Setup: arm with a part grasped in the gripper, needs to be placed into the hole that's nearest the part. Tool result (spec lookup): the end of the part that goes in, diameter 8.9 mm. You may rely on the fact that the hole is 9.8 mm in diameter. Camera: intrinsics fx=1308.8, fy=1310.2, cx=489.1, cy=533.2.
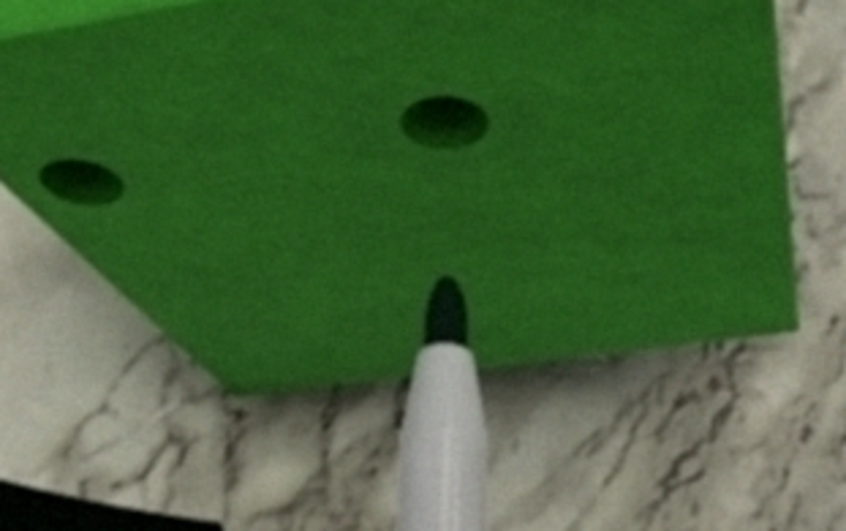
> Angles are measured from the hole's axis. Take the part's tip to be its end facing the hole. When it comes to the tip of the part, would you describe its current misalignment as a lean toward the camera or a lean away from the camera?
Toward
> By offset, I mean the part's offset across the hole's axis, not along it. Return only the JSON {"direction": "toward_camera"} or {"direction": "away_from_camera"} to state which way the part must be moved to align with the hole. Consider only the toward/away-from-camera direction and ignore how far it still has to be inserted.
{"direction": "away_from_camera"}
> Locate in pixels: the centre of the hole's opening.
(444, 123)
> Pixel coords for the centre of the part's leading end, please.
(447, 275)
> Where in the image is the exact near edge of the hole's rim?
(445, 95)
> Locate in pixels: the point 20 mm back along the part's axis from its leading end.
(443, 461)
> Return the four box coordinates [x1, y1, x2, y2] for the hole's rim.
[400, 95, 489, 150]
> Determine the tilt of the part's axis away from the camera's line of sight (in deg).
63 degrees
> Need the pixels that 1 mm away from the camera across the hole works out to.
5.5
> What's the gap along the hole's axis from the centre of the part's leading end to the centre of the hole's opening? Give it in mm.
20.8 mm
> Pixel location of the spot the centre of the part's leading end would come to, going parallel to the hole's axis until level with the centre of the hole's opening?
(448, 101)
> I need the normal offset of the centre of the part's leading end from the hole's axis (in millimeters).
4.0 mm
